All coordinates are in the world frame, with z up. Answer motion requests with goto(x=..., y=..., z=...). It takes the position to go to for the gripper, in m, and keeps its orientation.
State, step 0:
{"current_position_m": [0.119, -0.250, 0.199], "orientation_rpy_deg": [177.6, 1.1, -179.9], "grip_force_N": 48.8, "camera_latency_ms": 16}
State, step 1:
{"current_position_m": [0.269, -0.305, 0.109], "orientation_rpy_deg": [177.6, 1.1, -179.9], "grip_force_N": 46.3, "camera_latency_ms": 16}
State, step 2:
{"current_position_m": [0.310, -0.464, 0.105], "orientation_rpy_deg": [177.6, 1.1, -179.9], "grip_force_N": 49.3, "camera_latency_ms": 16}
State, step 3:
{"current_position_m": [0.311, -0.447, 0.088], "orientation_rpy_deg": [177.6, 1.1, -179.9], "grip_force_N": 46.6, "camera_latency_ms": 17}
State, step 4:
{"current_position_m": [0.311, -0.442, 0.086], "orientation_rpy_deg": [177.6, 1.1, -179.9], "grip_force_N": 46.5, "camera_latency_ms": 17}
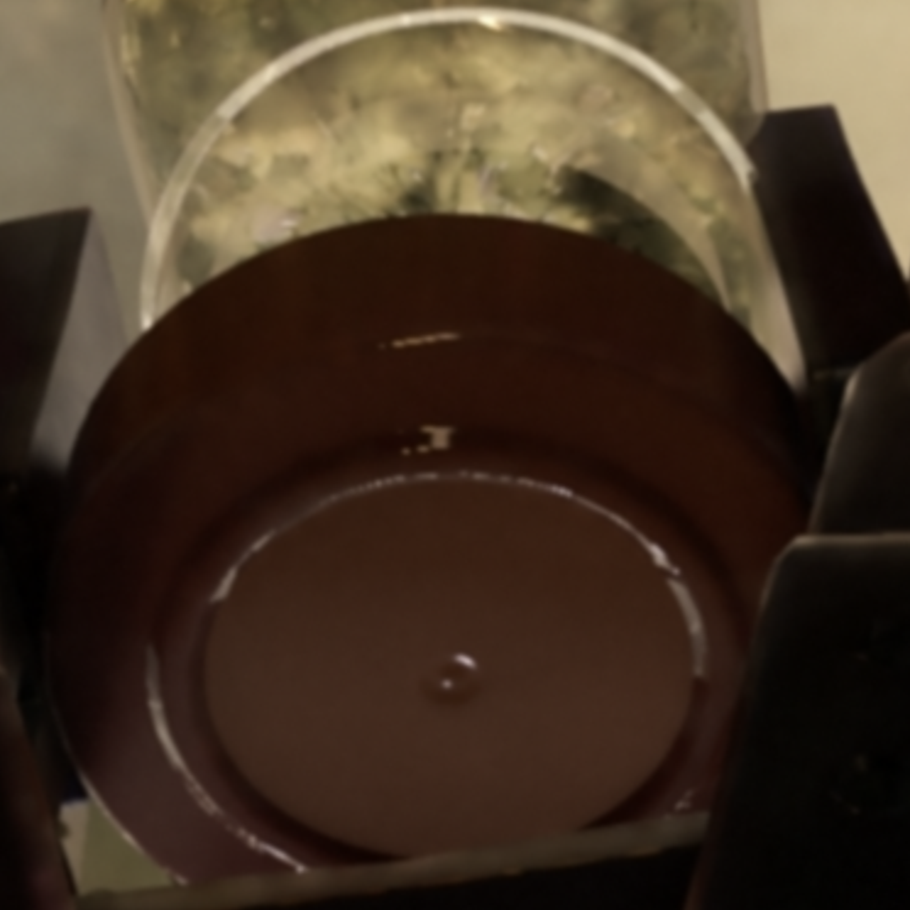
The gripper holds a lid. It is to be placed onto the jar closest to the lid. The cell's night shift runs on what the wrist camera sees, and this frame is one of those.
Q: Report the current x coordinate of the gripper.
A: 0.311 m
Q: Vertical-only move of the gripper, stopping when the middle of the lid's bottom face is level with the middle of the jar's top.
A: goto(x=0.311, y=-0.442, z=0.081)
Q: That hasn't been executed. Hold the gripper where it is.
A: goto(x=0.311, y=-0.442, z=0.086)
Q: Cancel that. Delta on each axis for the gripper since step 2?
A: [0.001, 0.022, -0.019]
